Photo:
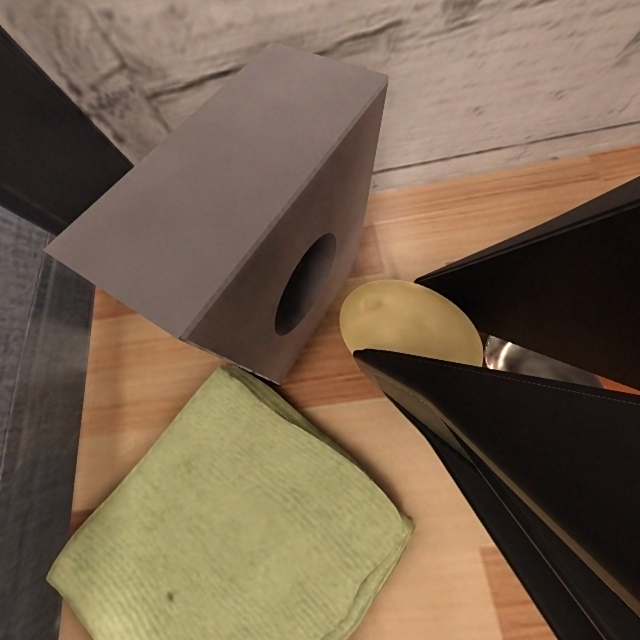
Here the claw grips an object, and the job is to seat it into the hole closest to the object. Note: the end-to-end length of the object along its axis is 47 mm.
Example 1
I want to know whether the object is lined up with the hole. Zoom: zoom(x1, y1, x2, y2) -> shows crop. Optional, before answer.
zoom(240, 120, 560, 440)
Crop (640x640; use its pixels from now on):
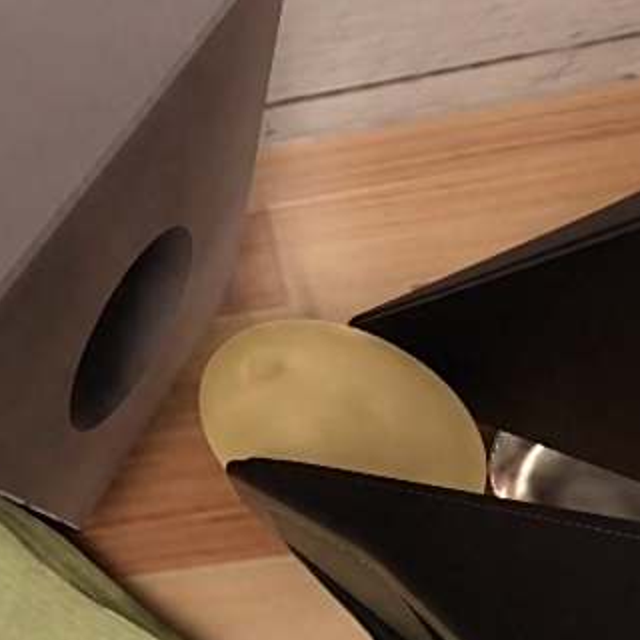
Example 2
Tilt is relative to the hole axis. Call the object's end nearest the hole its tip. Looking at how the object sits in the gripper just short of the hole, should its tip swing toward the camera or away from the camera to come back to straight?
Its tip should swing 10° away from the camera.
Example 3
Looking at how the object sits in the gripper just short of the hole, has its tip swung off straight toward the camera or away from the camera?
Its tip has swung 10° toward the camera.
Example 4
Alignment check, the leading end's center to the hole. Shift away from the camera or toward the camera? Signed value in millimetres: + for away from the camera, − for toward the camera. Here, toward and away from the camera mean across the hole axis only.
-5.6
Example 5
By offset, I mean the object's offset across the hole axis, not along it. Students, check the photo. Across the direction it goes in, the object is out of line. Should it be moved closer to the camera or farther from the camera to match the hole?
Closer
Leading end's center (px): (207, 364)
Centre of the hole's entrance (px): (136, 333)
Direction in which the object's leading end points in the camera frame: [-0.88, -0.46, 0.04]
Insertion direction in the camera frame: [-0.86, -0.47, 0.21]
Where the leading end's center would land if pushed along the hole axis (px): (147, 333)
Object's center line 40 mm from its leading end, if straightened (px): (444, 488)
